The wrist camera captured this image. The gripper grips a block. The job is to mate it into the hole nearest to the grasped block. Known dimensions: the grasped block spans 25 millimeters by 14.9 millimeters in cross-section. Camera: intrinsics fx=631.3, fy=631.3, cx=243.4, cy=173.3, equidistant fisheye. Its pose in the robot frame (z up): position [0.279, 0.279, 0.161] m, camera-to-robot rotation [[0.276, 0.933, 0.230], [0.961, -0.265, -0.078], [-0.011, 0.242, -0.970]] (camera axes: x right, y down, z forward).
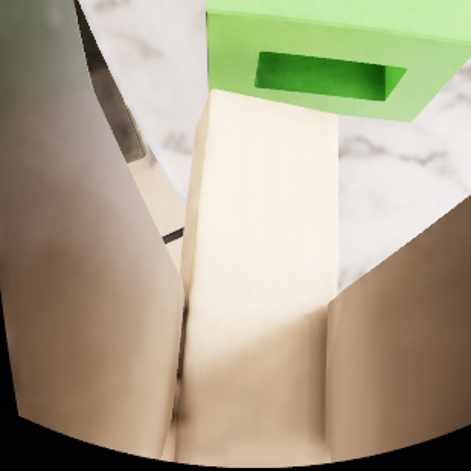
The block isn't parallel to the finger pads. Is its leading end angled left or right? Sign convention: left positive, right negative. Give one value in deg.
0

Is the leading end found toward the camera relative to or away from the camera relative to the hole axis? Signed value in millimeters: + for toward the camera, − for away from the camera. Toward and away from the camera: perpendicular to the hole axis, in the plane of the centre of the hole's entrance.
+4.3

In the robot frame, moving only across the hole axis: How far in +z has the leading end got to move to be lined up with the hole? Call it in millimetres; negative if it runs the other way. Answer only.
-2.8

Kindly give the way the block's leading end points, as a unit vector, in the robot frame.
[-0.71, 0.26, -0.65]

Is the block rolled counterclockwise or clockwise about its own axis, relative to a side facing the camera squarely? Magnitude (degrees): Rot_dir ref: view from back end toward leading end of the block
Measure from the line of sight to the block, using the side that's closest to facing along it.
clockwise, 15°

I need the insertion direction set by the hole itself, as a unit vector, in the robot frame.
[-0.82, 0.32, -0.47]

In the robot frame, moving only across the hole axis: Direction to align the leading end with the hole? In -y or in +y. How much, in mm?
+y, 10.9 mm

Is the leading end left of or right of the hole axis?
left

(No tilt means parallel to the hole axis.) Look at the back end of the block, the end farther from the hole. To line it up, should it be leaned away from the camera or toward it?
Away

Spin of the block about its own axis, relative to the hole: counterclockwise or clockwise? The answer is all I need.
clockwise

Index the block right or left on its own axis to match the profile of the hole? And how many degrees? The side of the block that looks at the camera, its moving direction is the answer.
left, 12°

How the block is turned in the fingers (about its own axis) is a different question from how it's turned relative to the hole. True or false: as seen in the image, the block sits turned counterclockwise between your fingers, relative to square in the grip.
False

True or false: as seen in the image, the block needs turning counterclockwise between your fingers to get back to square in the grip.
True

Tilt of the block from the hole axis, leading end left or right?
left

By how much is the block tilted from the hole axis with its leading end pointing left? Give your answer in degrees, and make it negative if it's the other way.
+2

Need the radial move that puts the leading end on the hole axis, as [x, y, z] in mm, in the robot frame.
[5.9, 10.9, -2.8]
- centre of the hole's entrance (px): (327, 78)
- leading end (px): (264, 119)
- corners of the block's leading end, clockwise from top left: (211, 86), (338, 113), (311, 148), (195, 125)
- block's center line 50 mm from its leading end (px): (249, 379)
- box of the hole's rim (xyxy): [253, 50, 408, 101]
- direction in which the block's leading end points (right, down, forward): [0.06, -0.89, 0.45]
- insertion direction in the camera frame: [0.09, -0.97, 0.24]
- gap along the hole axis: 11.6 mm
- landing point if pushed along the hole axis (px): (269, 65)
